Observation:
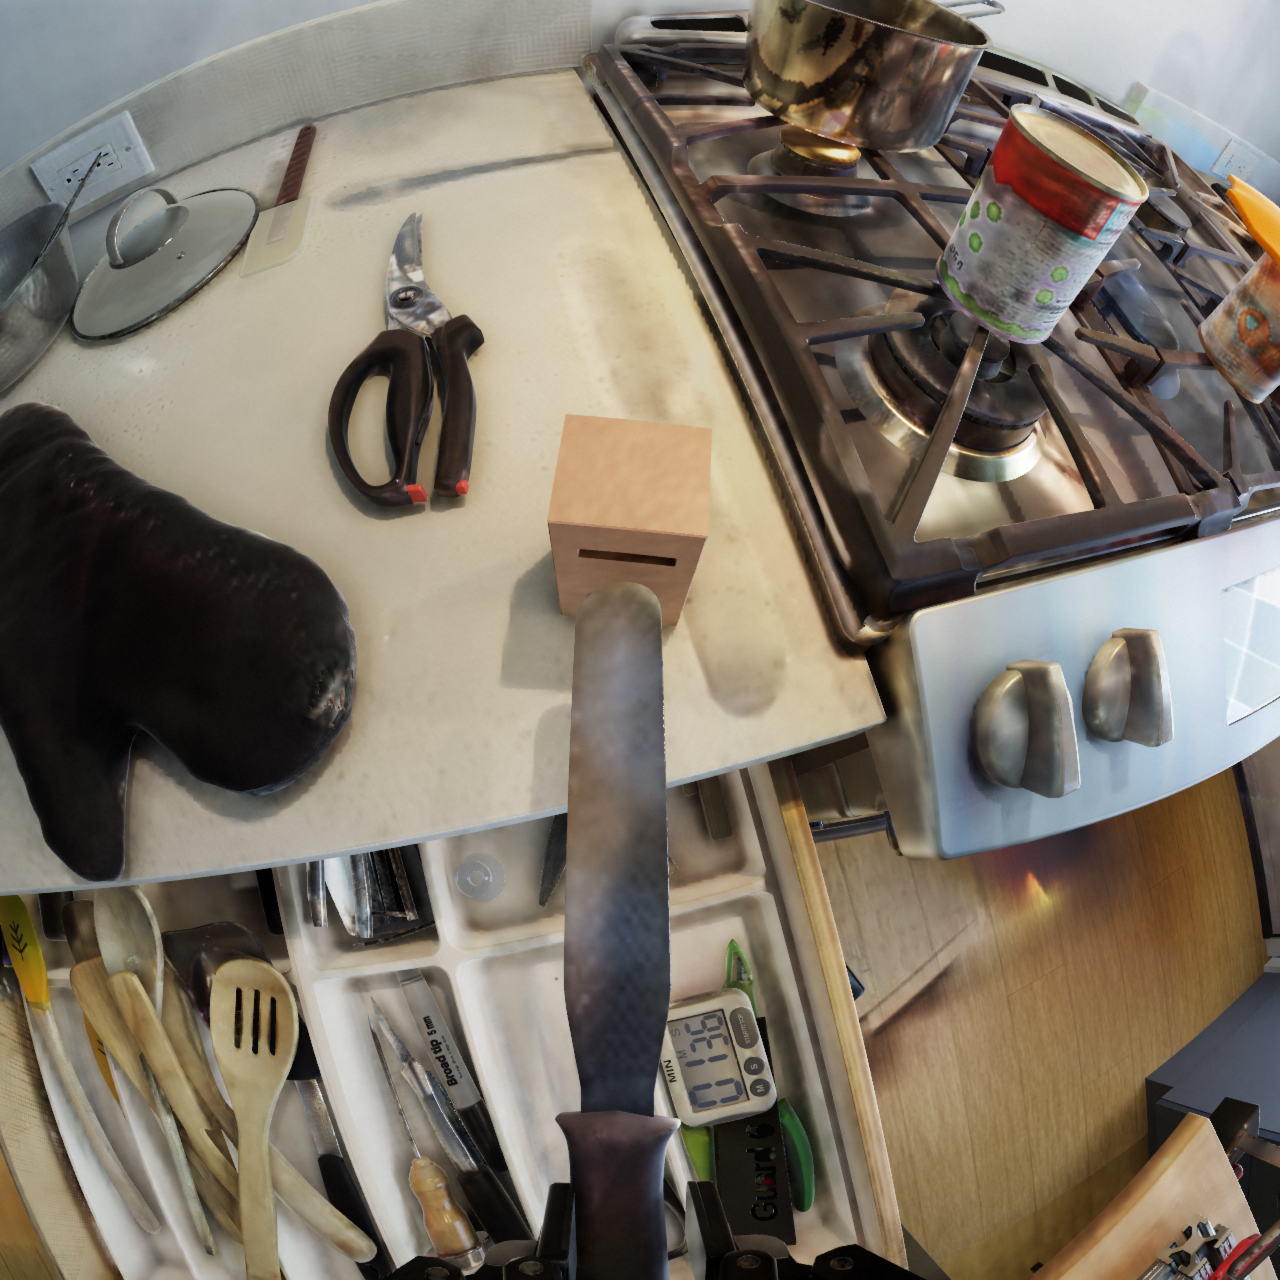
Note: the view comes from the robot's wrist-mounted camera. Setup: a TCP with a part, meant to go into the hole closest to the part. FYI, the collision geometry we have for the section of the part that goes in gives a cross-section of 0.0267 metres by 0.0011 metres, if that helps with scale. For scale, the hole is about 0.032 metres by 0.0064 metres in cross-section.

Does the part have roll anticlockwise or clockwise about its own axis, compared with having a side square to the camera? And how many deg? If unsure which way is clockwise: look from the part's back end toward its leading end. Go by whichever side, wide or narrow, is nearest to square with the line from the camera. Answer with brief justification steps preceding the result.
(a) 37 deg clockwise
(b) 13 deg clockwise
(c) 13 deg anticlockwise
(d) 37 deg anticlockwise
Across its leading end, its midline runs from (594, 586) to (641, 580)
Square to the camera, that would run from (593, 583) to (641, 583)
So it's rolled about 13° anticlockwise
Final answer: c
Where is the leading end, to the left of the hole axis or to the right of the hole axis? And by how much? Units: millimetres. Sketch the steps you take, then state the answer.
Leading end at (617, 583), hole at (627, 557)
Gap along the axis ≈ 10.5 mm
Pushed straight in, it lands at (620, 553)
Its miss has a component of 6.7 px to the left
Scale that way ≈ 3.14 px/mm
Offset = 6.7 / 3.14 = 2.1 mm
Final answer: left, 2.1 mm
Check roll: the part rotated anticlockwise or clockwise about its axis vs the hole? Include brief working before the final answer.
Across its leading end, its midline runs from (594, 586) to (641, 580)
Matched to the hole, that would run from (593, 583) to (641, 583)
So it's rolled about 15° anticlockwise
Final answer: anticlockwise
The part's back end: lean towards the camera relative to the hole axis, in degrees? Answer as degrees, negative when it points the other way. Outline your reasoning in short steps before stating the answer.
If it were straight, the part would be seen about 67° from end-on
It's seen about 59° from end-on
Its back end leans 67 - 59 = 8° nearer to the camera, so its leading end points further from the camera
Final answer: 8
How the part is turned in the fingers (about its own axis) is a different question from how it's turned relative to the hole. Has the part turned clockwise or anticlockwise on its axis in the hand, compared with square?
anticlockwise
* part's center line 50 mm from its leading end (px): (618, 738)
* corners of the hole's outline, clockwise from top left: (577, 548), (677, 558), (675, 566), (577, 557)
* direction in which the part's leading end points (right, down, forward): [-0.02, -0.90, 0.43]
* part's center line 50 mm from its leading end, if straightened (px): (601, 743)
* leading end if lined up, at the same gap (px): (624, 587)
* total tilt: 9 deg
